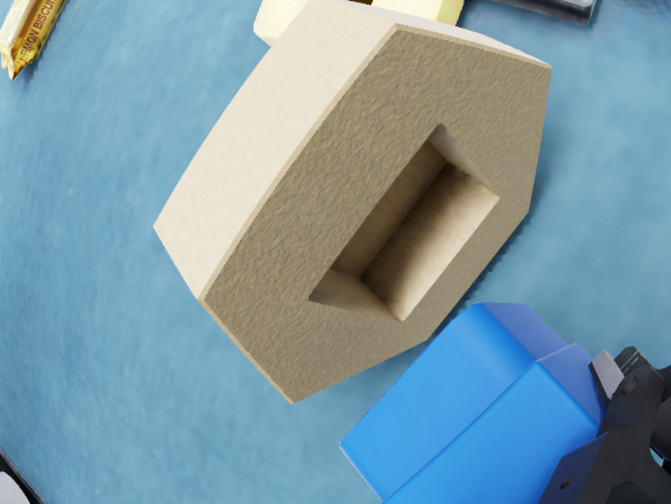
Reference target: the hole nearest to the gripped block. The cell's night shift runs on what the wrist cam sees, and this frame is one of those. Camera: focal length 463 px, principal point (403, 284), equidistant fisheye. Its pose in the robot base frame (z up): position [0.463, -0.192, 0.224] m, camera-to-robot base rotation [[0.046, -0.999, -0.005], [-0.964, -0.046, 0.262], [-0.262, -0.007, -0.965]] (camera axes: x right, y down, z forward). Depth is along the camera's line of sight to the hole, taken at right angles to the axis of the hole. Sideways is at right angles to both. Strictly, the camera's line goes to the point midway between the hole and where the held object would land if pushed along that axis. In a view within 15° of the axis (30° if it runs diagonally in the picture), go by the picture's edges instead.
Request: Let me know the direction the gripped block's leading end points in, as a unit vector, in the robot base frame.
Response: [0.65, 0.73, -0.21]

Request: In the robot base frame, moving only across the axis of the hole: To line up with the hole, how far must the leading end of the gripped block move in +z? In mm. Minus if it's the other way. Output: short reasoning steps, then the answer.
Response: Move down in the image ≈ -26.7 mm, along [-0.77, 0.62, 0.16]
Move away from the camera ≈ 3.5 mm, along [-0.29, -0.11, -0.95]
z: -26.7 × 0.16 + 3.5 × -0.95 = -7.6 mm
Final answer: -7.6

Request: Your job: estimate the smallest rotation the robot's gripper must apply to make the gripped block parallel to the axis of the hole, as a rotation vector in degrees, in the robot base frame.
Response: [-1, 3, 5]

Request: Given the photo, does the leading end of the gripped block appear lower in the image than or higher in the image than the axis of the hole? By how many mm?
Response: lower, 26.7 mm

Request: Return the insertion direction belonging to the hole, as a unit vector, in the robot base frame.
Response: [0.57, 0.78, -0.26]

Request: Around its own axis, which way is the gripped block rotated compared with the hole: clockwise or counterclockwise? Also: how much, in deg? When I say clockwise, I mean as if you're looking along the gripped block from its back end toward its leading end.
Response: counterclockwise, 7 degrees

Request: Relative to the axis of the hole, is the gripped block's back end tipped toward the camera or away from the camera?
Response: away

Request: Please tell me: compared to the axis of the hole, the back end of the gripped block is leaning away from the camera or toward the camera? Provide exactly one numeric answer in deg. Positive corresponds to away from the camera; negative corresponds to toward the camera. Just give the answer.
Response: 3

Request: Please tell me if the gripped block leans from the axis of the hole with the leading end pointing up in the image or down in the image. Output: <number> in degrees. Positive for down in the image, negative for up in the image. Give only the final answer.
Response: -5

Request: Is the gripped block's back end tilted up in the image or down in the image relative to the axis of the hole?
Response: down

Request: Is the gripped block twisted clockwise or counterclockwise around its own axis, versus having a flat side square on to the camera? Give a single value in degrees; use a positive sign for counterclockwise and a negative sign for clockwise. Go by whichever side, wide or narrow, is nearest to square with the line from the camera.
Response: 23

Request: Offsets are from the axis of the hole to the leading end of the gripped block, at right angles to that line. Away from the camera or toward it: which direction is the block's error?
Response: Toward the camera.

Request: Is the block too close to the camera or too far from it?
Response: Too close

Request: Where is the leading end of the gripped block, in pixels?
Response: (441, 372)

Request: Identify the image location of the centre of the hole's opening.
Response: (418, 240)

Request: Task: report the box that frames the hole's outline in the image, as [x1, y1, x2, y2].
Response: [305, 121, 500, 322]

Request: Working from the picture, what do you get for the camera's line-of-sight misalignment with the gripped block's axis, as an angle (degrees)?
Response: 78 degrees

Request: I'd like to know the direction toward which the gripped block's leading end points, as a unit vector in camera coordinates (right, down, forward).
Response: [-0.62, -0.68, 0.39]

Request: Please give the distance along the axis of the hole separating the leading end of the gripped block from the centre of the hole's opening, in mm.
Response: 38.8 mm

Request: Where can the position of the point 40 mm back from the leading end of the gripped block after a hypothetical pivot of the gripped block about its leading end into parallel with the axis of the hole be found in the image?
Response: (537, 463)

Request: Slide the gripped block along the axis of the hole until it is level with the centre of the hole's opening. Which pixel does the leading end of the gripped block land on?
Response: (362, 294)
